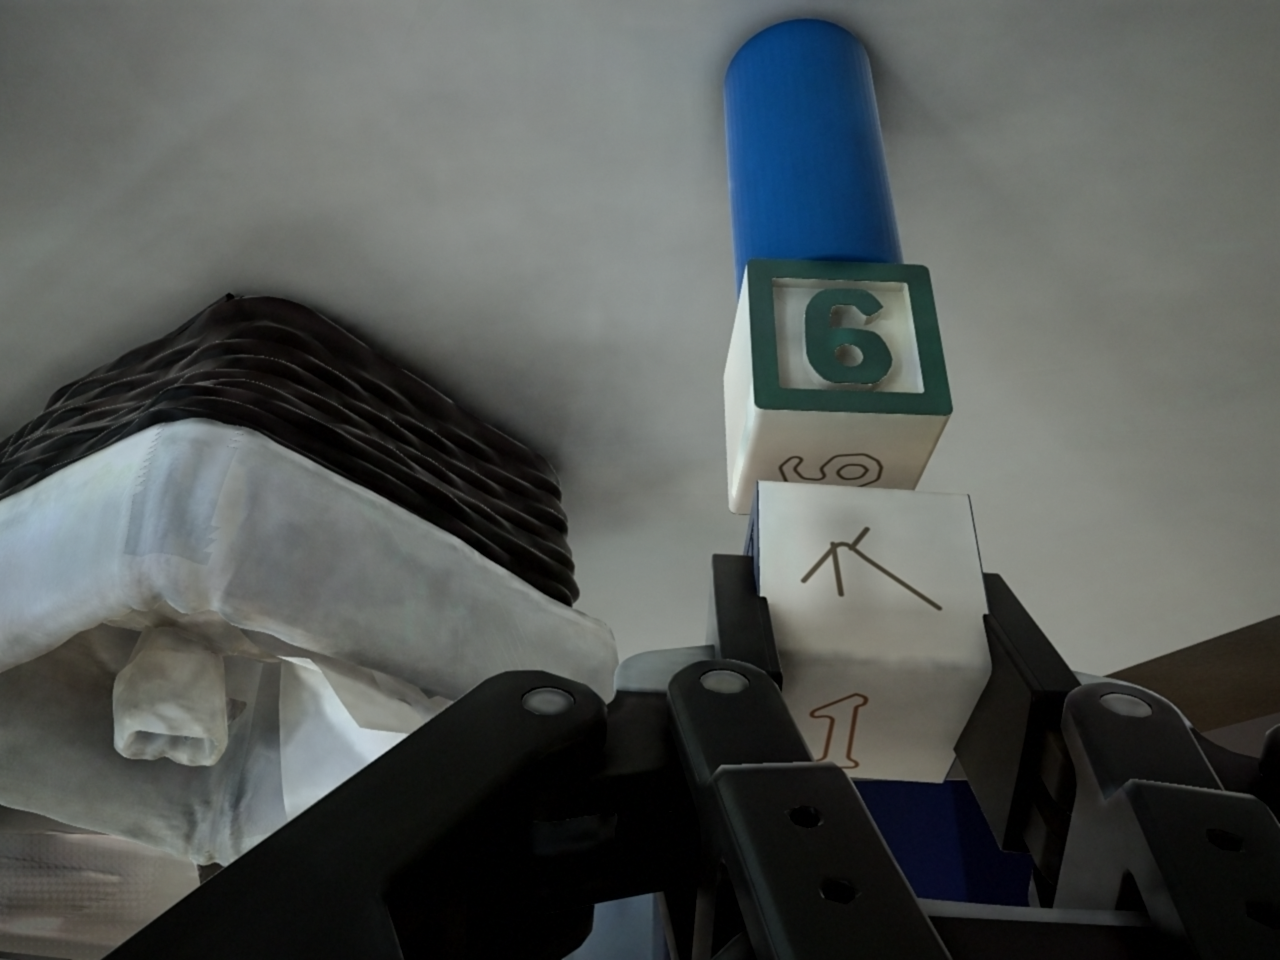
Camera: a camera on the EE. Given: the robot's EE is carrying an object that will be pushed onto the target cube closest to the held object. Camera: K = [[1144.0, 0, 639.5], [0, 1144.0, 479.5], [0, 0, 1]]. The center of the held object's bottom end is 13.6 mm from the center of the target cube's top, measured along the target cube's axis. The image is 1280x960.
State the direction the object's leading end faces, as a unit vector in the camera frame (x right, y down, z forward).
[0.04, -0.74, 0.67]
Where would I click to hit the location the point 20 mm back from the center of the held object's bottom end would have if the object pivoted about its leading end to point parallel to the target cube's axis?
(856, 673)
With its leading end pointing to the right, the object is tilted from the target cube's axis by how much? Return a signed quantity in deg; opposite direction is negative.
0
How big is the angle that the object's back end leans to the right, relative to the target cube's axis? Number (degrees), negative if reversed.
0
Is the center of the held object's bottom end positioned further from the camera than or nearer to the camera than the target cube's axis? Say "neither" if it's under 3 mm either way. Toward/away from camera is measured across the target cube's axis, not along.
neither
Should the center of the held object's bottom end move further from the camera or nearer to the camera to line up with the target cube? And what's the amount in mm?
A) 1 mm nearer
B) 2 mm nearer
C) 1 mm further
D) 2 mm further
B
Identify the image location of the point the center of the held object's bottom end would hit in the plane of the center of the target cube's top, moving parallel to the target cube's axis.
(836, 474)
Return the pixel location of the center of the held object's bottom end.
(844, 549)
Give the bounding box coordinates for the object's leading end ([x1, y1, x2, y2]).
[733, 476, 969, 614]
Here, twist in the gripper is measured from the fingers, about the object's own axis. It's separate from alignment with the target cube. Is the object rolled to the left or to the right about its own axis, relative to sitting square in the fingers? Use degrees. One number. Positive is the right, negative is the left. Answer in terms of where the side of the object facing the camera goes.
0
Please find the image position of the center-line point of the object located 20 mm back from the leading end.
(855, 660)
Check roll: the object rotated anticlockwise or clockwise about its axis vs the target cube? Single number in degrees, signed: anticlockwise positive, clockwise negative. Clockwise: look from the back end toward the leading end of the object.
1
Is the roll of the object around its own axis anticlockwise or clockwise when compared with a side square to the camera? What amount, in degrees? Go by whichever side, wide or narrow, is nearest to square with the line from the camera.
14° clockwise
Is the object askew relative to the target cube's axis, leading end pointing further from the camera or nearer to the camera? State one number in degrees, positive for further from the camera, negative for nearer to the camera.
11
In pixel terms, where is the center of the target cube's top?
(834, 469)
